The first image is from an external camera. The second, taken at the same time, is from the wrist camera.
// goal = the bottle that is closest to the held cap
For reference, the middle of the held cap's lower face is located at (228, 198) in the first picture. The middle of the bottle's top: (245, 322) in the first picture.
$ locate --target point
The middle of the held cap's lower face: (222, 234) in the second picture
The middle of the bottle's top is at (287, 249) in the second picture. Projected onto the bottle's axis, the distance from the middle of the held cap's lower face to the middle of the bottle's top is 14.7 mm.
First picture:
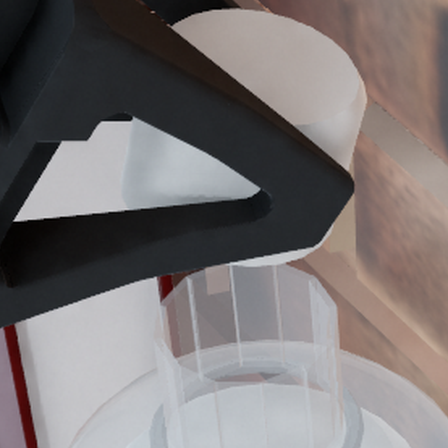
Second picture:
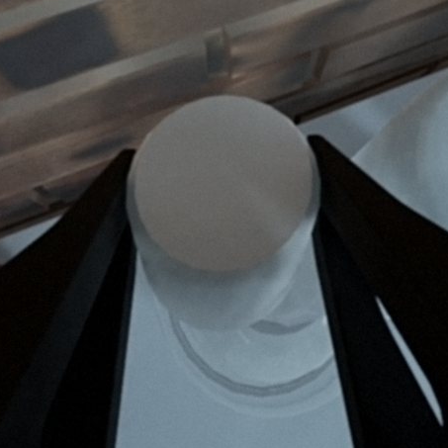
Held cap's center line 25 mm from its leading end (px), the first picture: (253, 84)
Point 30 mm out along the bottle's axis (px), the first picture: (231, 194)
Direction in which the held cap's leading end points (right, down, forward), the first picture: [-0.20, 0.73, 0.65]
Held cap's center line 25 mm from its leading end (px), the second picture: (223, 184)
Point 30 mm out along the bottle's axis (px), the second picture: (304, 236)
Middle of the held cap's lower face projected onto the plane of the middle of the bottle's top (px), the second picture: (222, 241)
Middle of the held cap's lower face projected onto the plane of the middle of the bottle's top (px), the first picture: (234, 259)

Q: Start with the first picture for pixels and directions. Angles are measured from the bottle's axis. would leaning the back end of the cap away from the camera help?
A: no

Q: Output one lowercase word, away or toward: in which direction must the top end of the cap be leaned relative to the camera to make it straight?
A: toward

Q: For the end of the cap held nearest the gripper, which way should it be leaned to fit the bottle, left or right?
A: left

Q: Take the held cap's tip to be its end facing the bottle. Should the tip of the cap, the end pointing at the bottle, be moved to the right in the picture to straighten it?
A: Yes

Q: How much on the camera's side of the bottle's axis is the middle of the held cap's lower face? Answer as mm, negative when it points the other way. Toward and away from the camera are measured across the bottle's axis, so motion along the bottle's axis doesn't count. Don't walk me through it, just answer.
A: -16.0

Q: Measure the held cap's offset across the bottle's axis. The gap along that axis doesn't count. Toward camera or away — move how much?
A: 16.0 mm toward the camera.
